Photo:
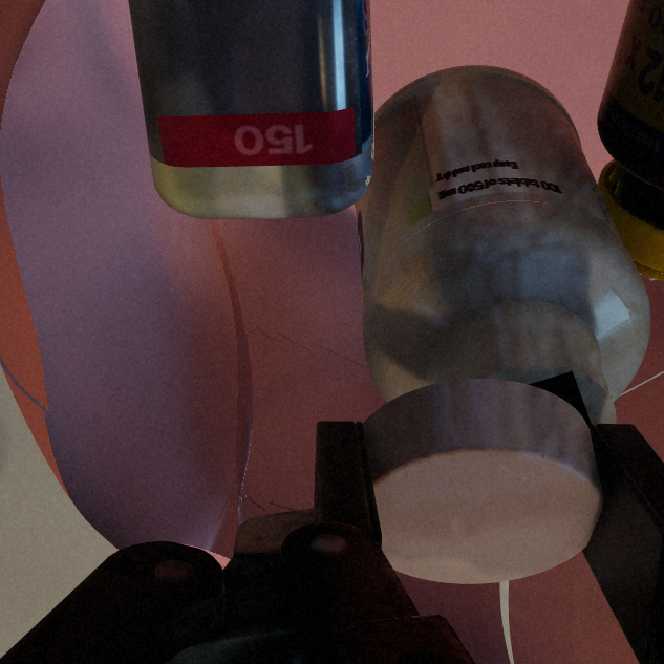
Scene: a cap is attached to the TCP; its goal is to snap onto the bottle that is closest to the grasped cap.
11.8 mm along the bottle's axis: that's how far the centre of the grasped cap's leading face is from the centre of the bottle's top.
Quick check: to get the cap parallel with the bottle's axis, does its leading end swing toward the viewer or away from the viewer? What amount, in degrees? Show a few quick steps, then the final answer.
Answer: If it were straight, the cap would be seen about 46° from end-on
It's seen about 54° from end-on
Its back end leans 54 - 46 = 8° away from the viewer, so its leading end points toward the viewer
Final answer: 8° away

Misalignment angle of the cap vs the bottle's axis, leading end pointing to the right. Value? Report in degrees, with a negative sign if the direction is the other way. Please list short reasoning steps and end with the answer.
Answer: Leading end at (469, 454)
10 mm back along its center line: (475, 506)
If it were straight, that would be at (478, 500)
The difference has a component of 4.4 px to the left
At about 6.48 px/mm, that's 4.4 / 6.48 = 0.7 mm
Its back end leans asin(0.7 / 10) = 4° that way, so its leading end points to the right
Final answer: 4

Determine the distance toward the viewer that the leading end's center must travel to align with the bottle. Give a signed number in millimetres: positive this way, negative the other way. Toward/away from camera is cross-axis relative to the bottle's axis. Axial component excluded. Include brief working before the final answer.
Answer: Leading end at (469, 454), bottle at (528, 430)
Gap along the axis ≈ 11.8 mm
Pushed straight on, it lands at (460, 405)
Its miss has a component of 37.3 px toward the viewer
Scale that way ≈ 4.15 px/mm
Offset = 37.3 / 4.15 = 9.0 mm
Final answer: -9.0

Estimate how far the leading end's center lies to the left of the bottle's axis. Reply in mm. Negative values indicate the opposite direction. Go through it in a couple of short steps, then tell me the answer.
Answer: Leading end at (469, 454), bottle at (528, 430)
Gap along the axis ≈ 11.8 mm
Pushed straight on, it lands at (460, 405)
Its miss has a component of 60.6 px to the left
Scale that way ≈ 5.87 px/mm
Offset = 60.6 / 5.87 = 10.3 mm
Final answer: 10.3

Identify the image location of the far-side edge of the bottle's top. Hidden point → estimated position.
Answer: (539, 488)

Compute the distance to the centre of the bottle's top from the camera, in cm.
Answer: 18.9 cm

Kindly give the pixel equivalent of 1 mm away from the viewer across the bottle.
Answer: 4.0
